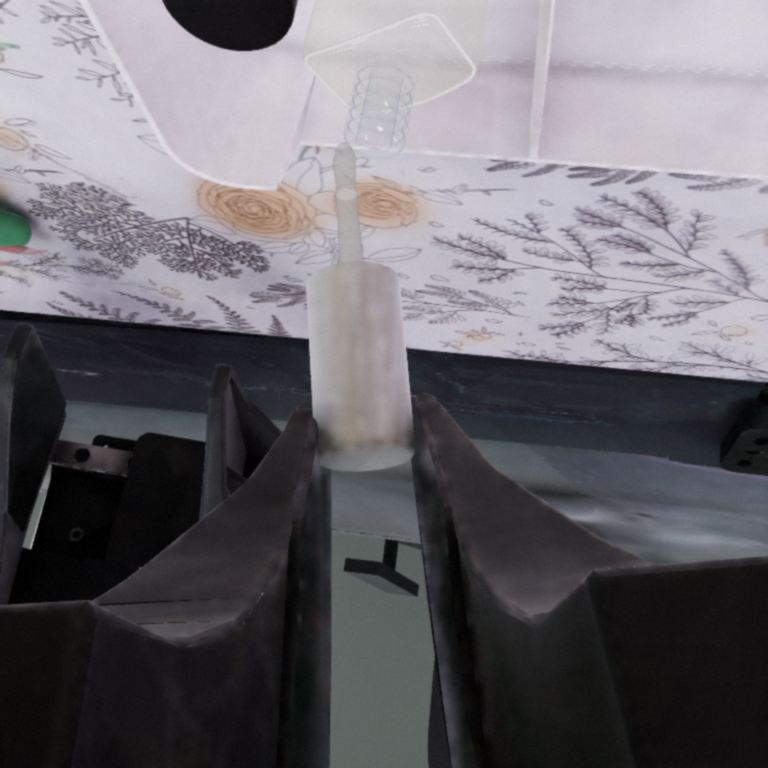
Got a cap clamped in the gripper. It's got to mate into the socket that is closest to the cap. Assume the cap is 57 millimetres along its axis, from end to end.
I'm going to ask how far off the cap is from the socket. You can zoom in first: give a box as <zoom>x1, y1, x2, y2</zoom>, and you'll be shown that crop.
<zoom>200, 50, 500, 350</zoom>
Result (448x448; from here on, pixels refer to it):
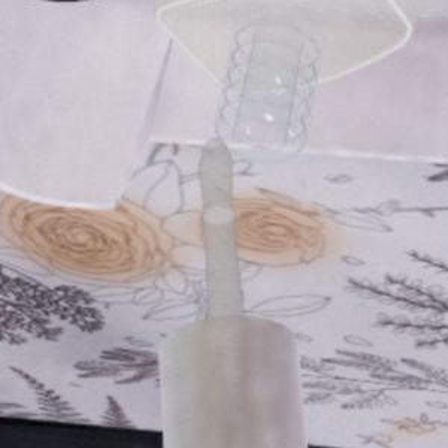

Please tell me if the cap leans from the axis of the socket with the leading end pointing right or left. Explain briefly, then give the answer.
Leading end at (213, 142)
30 mm back along its center line: (230, 371)
If it were straight, that would be at (165, 371)
The difference has a component of 63.3 px right
At about 9.11 px/mm, that's 63.3 / 9.11 = 6.9 mm
Its back end leans asin(6.9 / 30) = 13° that way, so its leading end points left
Answer: left

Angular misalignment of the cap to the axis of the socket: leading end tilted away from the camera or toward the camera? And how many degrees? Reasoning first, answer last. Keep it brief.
If it were straight, the cap would be seen about 56° from end-on
It's seen about 54° from end-on
Its back end leans 56 - 54 = 2° toward the camera, so its leading end points away from the camera
Answer: away, 2 degrees

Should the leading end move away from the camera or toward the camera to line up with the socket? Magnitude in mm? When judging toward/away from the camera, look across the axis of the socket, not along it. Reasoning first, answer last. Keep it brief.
Leading end at (213, 142), socket at (259, 138)
Gap along the axis ≈ 4.3 mm
Pushed straight in, it lands at (220, 112)
Its miss has a component of 17.0 px toward the camera
Scale that way ≈ 4.9 px/mm
Offset = 17.0 / 4.9 = 3.5 mm
Answer: away, 3.5 mm

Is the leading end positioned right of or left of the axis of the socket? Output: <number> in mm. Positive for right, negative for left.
-5.2

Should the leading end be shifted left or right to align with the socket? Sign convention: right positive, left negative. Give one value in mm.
5.2
